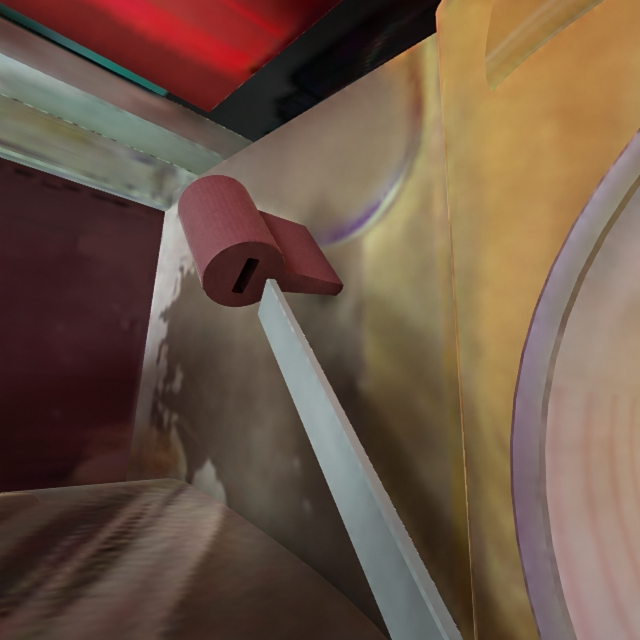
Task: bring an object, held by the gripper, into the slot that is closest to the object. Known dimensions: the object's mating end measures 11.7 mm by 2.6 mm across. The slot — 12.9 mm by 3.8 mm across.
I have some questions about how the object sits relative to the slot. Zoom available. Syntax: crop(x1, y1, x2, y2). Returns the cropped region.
crop(190, 190, 400, 400)
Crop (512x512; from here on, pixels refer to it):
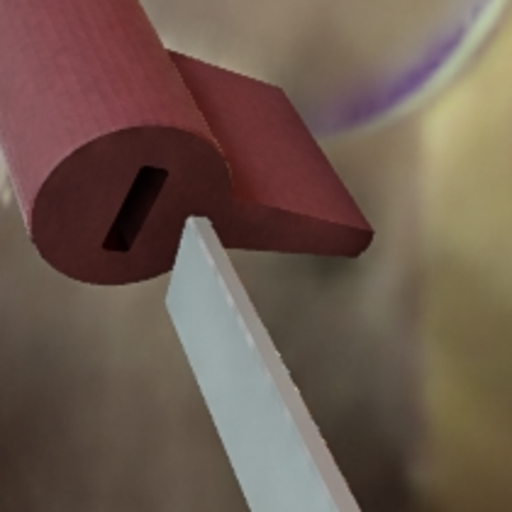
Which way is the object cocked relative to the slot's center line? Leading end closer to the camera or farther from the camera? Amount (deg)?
11 degrees farther
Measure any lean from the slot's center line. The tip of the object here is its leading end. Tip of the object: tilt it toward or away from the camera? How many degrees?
Toward, 11°
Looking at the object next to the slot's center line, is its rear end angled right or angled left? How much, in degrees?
0 degrees
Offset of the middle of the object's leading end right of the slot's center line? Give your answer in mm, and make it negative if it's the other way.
2.9
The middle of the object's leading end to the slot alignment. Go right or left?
Left
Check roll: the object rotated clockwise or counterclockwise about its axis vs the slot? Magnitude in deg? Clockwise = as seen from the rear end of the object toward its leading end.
9 degrees counterclockwise
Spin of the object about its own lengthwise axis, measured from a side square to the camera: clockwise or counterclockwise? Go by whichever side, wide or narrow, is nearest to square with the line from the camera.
Clockwise
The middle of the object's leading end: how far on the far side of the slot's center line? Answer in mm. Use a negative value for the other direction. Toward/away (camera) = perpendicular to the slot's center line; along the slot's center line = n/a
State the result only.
-0.1
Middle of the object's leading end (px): (185, 260)
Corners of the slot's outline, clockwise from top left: (141, 164), (170, 170), (128, 253), (100, 249)
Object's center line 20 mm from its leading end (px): (236, 370)
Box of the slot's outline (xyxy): [100, 164, 170, 253]
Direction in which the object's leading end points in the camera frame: [-0.34, -0.57, 0.75]
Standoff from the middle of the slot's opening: 10.6 mm
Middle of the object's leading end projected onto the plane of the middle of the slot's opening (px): (157, 200)
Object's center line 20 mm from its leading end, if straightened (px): (248, 393)
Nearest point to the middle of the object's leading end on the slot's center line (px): (161, 271)
